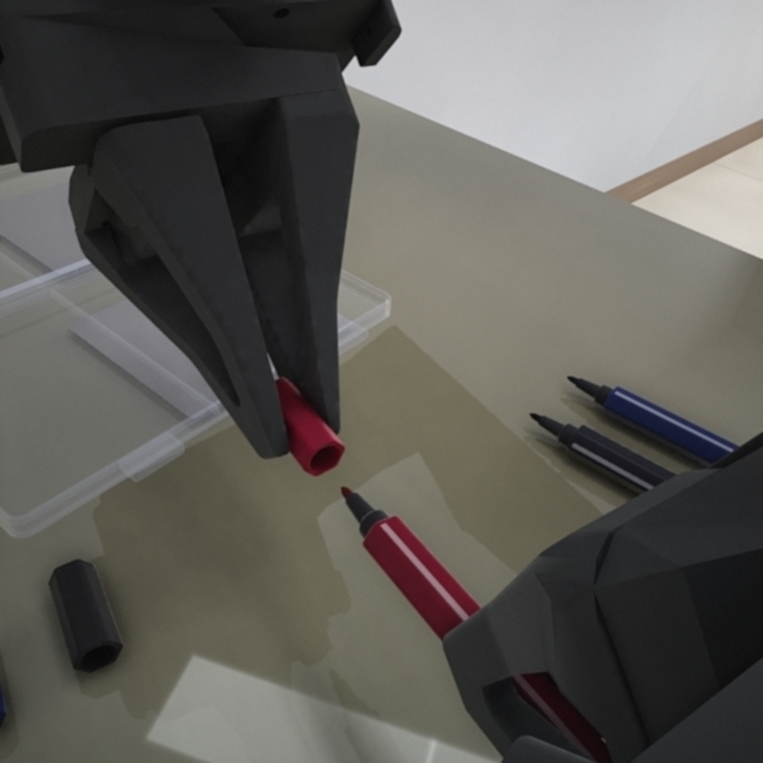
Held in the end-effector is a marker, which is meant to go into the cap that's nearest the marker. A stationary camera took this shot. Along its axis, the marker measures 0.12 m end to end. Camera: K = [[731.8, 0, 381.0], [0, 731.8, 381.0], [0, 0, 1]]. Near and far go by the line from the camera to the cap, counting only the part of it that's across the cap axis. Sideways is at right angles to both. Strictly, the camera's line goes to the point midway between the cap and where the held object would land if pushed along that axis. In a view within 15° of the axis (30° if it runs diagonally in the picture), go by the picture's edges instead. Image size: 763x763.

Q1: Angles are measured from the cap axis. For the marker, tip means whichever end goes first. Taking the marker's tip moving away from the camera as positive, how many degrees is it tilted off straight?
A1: 6°
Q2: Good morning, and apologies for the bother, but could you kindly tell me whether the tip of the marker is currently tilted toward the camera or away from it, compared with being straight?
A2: Away
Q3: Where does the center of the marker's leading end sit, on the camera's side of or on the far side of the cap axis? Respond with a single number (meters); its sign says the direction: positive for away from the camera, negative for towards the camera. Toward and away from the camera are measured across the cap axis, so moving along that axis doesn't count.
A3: 0.0023
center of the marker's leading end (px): [341, 486]
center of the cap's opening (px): [324, 459]
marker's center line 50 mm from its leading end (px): [478, 644]
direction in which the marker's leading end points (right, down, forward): [-0.55, -0.49, 0.67]
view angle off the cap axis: 55 deg
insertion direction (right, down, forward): [-0.55, -0.58, 0.60]
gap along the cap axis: 0.0076 m
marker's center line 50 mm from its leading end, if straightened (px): [475, 659]
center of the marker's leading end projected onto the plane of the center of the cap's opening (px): [325, 465]
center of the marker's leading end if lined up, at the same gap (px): [341, 480]
